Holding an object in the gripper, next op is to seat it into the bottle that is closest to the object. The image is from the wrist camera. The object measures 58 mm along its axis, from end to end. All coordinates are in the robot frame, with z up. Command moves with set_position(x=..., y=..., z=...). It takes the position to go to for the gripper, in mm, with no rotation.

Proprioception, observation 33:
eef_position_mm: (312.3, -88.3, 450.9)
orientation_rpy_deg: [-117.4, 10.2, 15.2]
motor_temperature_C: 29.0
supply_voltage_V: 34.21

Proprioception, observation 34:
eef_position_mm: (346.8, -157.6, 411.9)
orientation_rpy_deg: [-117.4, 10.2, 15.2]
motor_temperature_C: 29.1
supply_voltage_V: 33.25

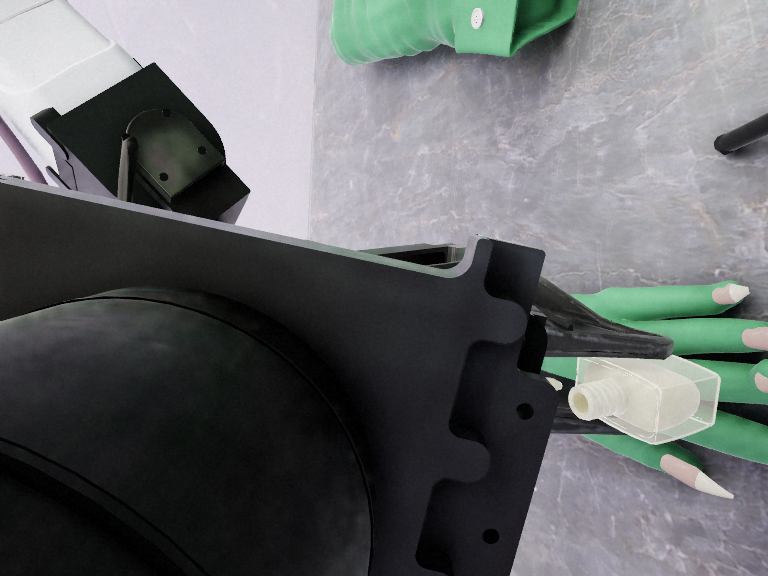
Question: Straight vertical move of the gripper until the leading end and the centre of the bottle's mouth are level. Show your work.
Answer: Now at (346.8, -157.6, 411.9)
Move by (0.0, 0.0, -3.4)
x: 346.8 + 0.0 = 346.8
y: -157.6 + 0.0 = -157.6
z: 411.9 - 3.4 = 408.5
Answer: set_position(x=346.8, y=-157.6, z=408.5)
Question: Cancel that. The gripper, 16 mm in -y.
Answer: set_position(x=346.8, y=-173.6, z=411.9)
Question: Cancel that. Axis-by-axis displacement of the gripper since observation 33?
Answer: (34.5, -69.3, -39.0)
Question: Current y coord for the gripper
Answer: -157.6 mm
